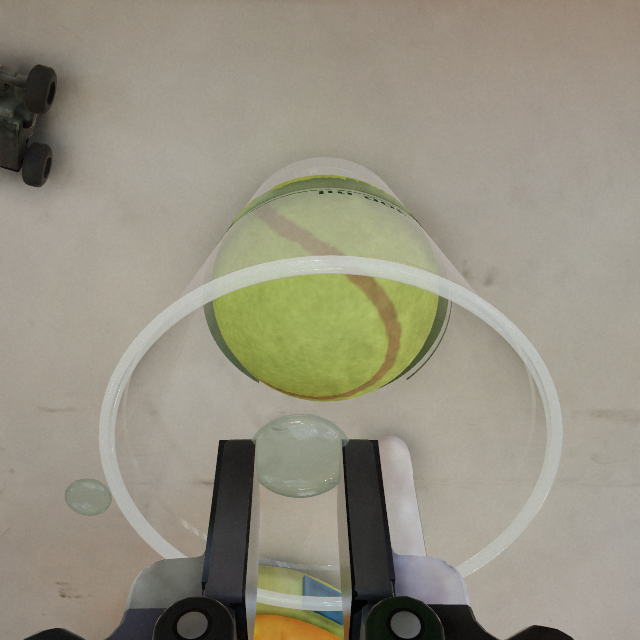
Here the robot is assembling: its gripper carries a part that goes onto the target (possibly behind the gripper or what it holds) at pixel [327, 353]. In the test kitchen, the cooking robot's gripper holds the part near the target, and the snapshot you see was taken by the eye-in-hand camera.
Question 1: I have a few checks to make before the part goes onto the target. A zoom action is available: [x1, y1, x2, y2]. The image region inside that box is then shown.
[90, 200, 440, 550]
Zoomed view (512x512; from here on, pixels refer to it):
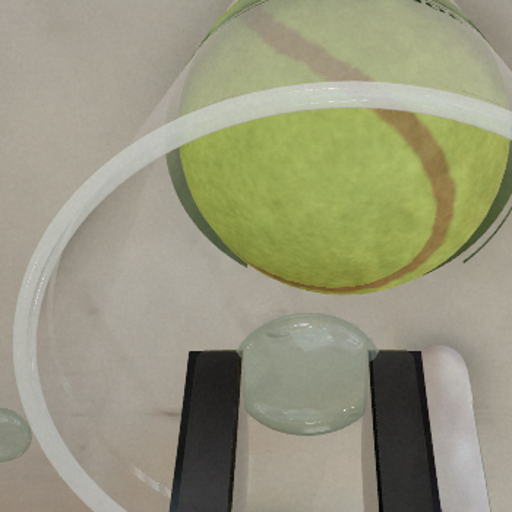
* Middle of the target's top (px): (347, 223)
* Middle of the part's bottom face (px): (307, 360)
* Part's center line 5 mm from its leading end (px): (307, 386)
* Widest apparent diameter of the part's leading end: 144 px
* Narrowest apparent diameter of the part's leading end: 106 px
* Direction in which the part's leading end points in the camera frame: [-0.02, -0.56, 0.83]
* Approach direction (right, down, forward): [-0.01, -0.54, 0.84]
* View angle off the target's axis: 35°
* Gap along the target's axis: 40 mm
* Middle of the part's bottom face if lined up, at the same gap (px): (353, 388)
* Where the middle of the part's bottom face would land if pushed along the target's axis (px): (309, 198)
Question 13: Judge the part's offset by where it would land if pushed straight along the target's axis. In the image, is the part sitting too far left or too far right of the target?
Left
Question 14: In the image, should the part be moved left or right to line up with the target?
Right
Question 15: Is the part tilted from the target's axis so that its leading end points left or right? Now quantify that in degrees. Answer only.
Left, 1°
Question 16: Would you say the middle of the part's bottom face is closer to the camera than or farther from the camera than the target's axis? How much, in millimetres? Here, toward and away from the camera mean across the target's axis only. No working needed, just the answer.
Closer, 5 mm
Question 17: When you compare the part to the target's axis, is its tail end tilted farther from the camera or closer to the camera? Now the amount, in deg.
Farther, 2°
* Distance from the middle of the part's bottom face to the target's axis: 8 mm
